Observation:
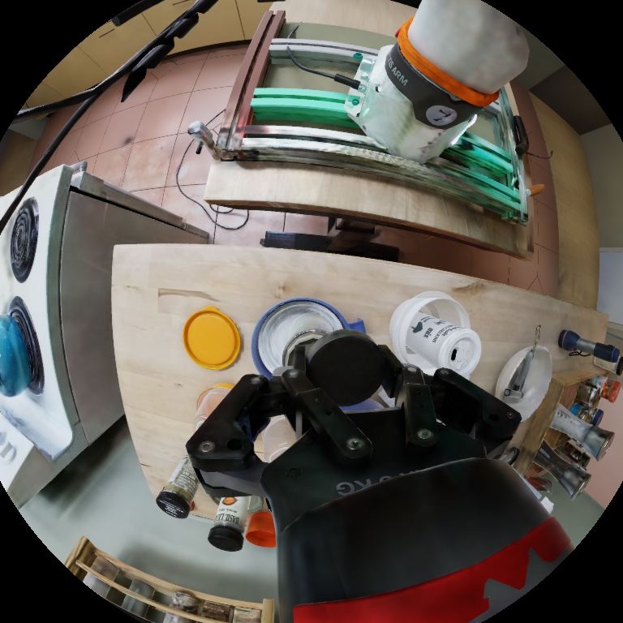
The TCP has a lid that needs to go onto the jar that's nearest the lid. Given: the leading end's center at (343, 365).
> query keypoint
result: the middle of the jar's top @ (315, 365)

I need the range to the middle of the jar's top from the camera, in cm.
18.0 cm
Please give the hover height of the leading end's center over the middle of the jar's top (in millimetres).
20
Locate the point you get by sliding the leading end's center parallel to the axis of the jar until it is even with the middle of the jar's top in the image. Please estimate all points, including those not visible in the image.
(339, 355)
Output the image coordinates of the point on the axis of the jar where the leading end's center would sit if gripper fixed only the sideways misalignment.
(316, 376)
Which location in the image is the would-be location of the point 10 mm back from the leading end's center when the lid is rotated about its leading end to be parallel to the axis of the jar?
(346, 370)
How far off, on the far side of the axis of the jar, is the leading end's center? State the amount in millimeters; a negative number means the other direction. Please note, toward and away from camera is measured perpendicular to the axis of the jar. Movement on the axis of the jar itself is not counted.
-2
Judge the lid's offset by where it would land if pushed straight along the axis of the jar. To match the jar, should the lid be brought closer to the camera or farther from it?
Farther
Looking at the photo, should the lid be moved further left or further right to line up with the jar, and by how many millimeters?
Further left, 19 mm
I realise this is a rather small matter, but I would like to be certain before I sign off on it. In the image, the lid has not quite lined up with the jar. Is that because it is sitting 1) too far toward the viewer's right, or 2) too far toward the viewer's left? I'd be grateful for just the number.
1
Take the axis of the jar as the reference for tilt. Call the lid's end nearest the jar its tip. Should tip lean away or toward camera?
away
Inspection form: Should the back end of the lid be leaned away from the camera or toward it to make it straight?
The back end should be leaned 5° toward the camera.
